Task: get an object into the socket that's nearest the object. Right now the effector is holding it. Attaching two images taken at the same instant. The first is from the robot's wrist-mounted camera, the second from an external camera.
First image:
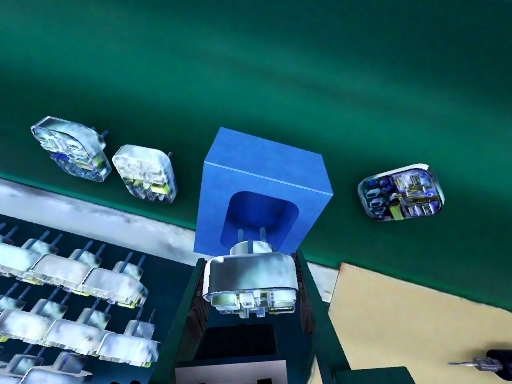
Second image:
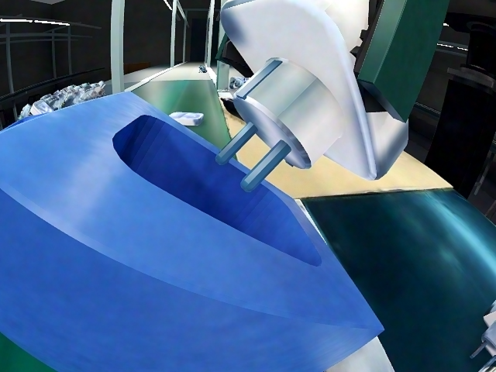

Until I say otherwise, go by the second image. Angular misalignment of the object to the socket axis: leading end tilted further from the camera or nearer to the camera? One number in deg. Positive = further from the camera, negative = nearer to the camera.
-13

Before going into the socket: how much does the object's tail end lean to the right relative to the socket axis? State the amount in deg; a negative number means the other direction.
6

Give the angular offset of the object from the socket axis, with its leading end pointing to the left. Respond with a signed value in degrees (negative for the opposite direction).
6

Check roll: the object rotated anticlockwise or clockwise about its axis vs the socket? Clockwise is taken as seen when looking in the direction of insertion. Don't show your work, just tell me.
Anticlockwise

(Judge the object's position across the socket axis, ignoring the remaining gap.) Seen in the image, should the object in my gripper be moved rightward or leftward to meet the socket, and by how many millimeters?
Rightward, 1.9 mm

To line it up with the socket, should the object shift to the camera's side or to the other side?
the other side

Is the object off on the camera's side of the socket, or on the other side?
the camera's side
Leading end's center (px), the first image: (251, 228)
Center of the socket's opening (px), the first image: (256, 228)
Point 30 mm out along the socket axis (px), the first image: (253, 257)
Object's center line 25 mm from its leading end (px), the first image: (252, 256)
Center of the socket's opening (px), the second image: (229, 184)
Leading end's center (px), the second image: (229, 175)
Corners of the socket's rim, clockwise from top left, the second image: (95, 149), (148, 110), (282, 197), (332, 274)
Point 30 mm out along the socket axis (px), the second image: (281, 117)
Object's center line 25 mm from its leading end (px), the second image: (280, 122)
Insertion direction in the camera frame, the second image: [-0.61, 0.76, 0.24]
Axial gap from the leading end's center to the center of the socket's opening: 4.3 mm
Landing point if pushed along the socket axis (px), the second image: (221, 184)
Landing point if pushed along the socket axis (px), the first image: (251, 224)

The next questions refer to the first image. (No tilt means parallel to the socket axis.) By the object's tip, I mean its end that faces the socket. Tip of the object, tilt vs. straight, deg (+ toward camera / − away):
12°

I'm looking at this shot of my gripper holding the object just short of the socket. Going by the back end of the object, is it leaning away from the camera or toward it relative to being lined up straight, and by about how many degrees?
Away from the camera, 12°
